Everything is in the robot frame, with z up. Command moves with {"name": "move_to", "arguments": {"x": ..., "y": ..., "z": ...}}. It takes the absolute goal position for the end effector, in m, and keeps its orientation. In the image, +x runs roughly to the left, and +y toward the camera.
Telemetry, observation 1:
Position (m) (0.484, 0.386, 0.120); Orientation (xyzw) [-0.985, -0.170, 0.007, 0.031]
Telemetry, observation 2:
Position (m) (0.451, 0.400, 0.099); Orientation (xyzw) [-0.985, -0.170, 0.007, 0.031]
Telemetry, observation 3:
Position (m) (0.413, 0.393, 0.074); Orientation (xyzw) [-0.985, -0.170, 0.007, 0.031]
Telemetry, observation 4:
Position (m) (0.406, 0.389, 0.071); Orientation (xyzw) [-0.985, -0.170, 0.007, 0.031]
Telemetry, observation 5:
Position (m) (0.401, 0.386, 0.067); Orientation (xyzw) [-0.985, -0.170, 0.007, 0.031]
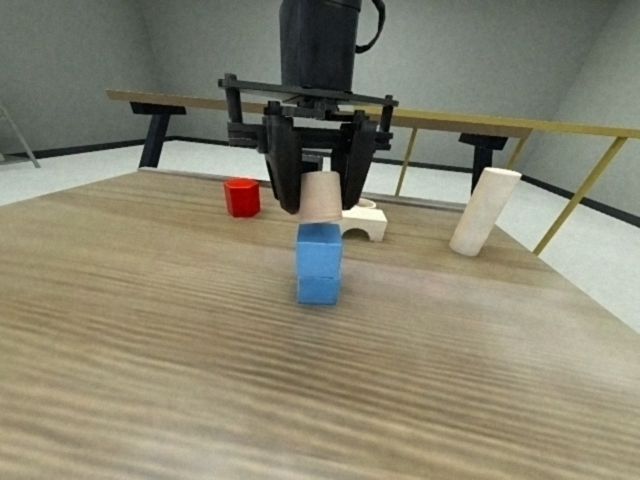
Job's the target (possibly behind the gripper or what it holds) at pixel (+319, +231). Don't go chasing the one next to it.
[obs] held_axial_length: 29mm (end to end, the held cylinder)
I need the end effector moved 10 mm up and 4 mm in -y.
{"name": "move_to", "arguments": {"x": 0.401, "y": 0.382, "z": 0.077}}
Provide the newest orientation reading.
[-0.985, -0.170, 0.007, 0.031]
